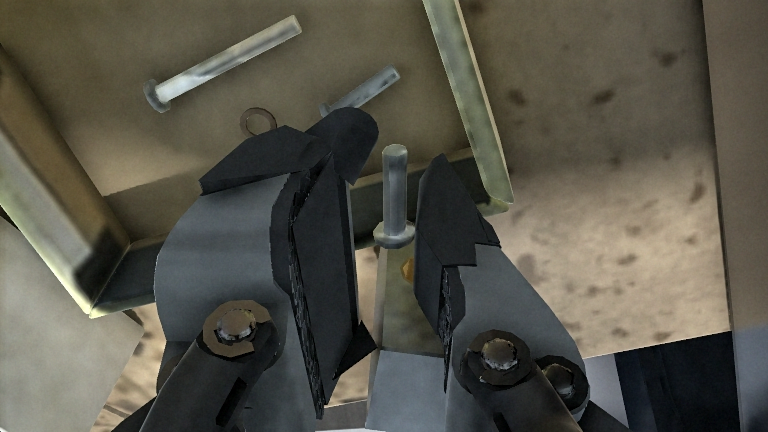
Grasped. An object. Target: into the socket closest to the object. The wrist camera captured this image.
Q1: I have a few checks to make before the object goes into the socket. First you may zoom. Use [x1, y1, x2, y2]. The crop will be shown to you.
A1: [290, 60, 550, 320]
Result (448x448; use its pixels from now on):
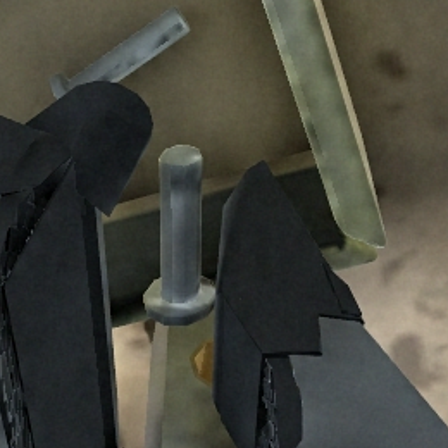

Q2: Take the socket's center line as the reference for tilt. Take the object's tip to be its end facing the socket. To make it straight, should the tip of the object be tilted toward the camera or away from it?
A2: The tip should be tilted 7° toward the camera.

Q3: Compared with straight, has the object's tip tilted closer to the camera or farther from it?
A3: Farther from the camera.

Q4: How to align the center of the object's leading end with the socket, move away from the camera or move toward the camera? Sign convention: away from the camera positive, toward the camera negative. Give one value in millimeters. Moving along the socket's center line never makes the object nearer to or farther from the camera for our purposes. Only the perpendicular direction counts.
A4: 4

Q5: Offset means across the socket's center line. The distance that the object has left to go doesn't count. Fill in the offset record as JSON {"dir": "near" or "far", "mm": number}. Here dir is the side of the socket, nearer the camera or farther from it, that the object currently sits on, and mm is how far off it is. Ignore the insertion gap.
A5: {"dir": "near", "mm": 4}

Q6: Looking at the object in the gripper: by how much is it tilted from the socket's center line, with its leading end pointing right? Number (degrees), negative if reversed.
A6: 8

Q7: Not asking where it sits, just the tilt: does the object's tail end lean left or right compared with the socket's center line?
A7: Left

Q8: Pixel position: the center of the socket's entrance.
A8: [239, 364]

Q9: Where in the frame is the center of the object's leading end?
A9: [180, 303]

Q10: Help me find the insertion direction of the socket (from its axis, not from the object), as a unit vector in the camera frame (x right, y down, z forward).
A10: [-0.14, 0.83, 0.55]

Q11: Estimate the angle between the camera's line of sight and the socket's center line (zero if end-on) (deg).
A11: 53

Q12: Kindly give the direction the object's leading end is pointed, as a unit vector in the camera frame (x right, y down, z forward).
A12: [0.01, 0.78, 0.63]

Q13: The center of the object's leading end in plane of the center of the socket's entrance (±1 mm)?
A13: No

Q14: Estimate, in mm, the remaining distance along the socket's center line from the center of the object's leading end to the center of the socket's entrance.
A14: 11 mm

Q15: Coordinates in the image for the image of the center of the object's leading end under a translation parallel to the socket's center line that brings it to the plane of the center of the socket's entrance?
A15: [168, 366]
